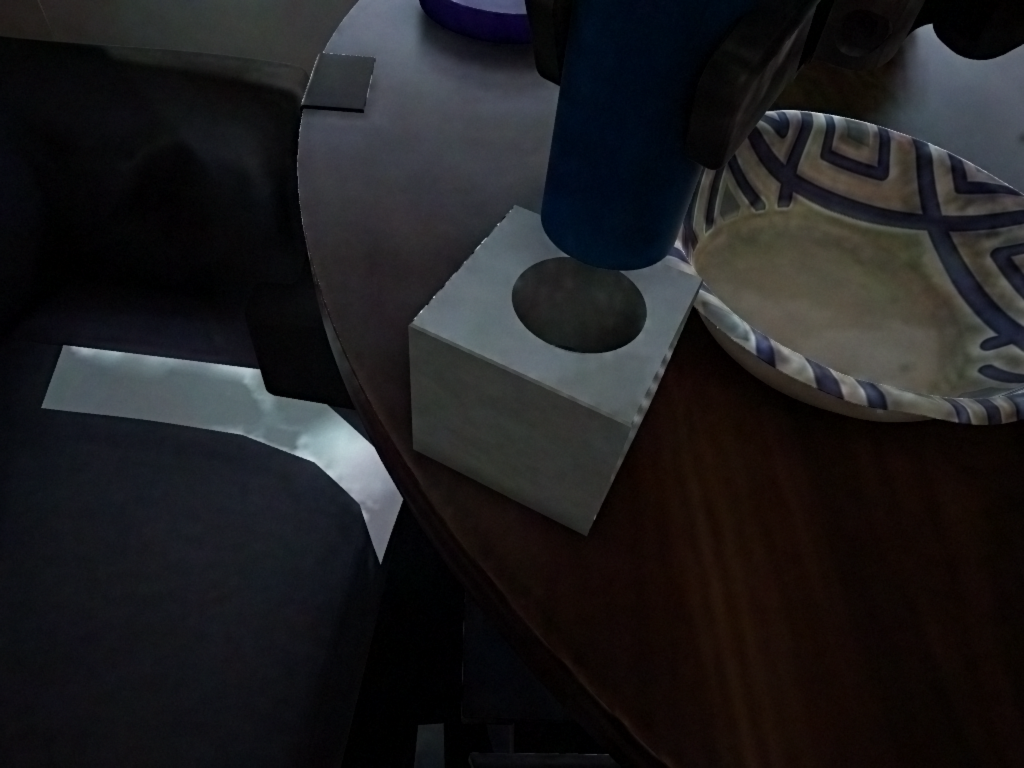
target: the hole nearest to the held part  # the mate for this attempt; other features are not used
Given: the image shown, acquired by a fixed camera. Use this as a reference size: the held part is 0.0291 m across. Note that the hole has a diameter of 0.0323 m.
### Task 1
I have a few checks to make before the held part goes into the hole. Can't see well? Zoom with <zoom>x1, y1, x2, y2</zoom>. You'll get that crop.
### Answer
<zoom>350, 0, 870, 520</zoom>
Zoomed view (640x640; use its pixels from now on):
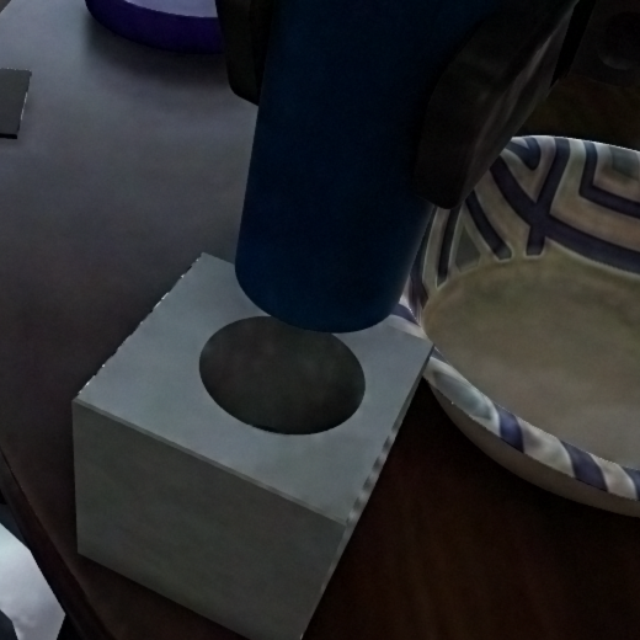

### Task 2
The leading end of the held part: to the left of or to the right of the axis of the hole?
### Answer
Right

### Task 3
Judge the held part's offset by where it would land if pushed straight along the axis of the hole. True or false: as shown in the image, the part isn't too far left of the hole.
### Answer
True

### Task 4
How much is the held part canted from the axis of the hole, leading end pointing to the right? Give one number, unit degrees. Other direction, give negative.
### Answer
0

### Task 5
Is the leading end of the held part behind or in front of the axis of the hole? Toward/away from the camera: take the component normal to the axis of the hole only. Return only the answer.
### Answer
Behind

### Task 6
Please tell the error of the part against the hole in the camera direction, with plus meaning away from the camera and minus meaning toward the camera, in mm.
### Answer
+1.5 mm

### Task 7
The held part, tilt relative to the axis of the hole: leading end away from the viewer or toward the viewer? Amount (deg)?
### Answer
1° away

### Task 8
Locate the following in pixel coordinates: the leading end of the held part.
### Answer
(317, 278)

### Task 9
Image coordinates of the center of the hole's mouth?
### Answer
(282, 371)

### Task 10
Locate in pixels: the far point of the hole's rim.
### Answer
(296, 318)

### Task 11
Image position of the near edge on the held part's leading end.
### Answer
(304, 333)

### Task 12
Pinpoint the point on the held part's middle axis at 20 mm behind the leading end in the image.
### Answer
(344, 174)

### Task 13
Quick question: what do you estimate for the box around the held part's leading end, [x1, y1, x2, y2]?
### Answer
[233, 227, 400, 336]

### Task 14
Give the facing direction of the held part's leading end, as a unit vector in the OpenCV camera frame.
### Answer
[-0.09, 0.61, 0.79]

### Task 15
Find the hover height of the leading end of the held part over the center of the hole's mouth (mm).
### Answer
21.7

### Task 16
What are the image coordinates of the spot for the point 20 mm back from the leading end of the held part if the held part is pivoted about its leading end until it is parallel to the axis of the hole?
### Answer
(344, 173)

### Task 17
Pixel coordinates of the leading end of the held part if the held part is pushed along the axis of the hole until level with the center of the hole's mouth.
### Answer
(294, 369)
